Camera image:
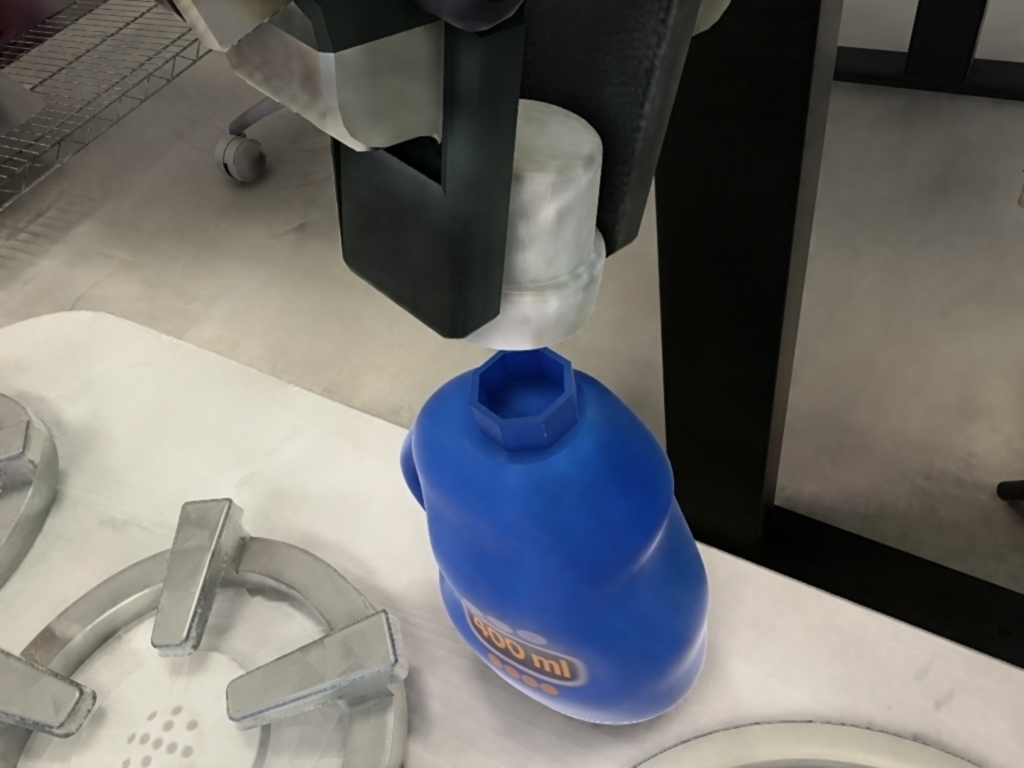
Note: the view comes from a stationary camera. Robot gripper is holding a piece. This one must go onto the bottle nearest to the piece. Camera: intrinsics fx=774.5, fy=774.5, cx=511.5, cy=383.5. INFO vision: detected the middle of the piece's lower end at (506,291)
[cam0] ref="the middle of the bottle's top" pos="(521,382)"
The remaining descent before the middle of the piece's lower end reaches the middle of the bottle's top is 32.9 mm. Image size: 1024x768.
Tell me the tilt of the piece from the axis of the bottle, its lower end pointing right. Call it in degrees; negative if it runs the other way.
-15

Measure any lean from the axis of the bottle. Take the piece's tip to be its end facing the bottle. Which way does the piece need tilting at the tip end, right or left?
Right

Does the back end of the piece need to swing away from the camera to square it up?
No

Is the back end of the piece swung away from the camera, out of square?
Yes

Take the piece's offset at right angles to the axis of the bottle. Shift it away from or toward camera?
Away

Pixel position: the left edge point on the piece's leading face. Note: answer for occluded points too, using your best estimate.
(415,295)

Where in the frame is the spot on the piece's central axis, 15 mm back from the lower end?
(515,196)

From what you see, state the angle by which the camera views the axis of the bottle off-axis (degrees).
42

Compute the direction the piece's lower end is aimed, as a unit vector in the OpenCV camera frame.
[-0.08, 0.70, 0.71]

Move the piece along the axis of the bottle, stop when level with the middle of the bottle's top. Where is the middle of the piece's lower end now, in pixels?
(540,433)

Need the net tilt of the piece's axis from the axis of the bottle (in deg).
15
